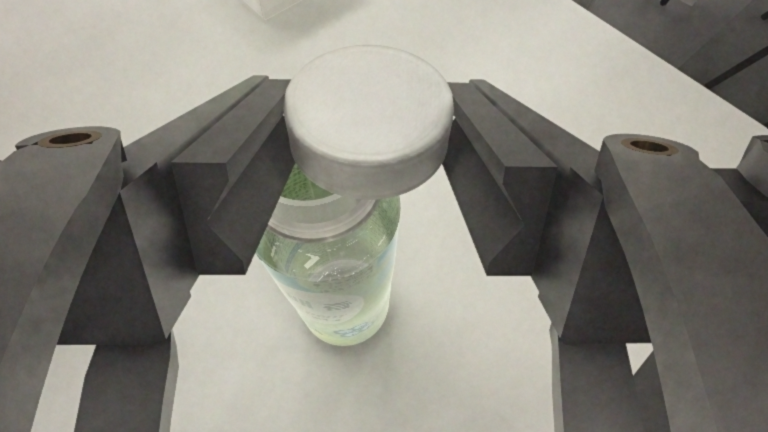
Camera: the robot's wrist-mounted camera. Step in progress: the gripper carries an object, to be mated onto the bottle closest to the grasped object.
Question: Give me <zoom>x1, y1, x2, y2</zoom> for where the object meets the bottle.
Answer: <zoom>180, 0, 600, 420</zoom>
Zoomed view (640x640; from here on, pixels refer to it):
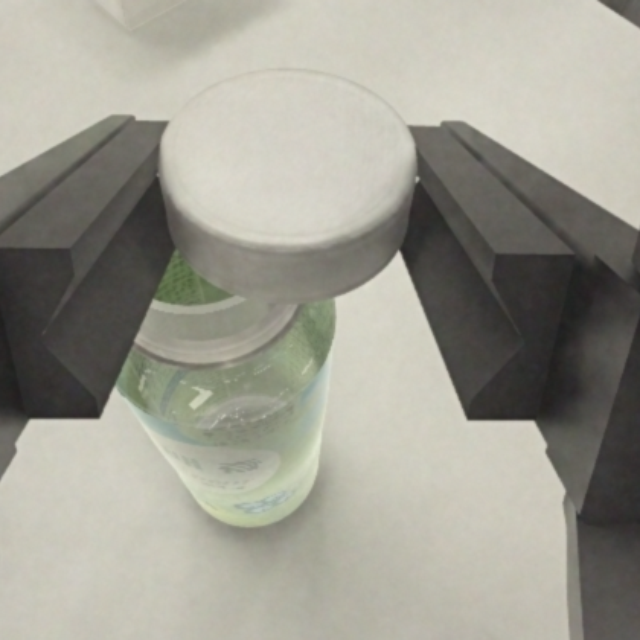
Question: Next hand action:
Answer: Swing the object's top 6° closer to the camera, pivoting on its lower end. Shift the object 16 mm left and 3 mm farther from the camera. Then guide it straight on.
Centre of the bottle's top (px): [195, 227]
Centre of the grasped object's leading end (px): [288, 205]
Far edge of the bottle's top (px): [188, 151]
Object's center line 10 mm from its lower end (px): [288, 161]
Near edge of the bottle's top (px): [203, 314]
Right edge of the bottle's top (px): [292, 217]
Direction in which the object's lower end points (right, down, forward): [-0.03, 0.52, 0.85]
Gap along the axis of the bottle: 8 mm
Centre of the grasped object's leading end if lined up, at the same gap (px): [189, 202]
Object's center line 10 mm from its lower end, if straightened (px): [288, 166]
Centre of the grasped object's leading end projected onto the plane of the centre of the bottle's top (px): [288, 230]
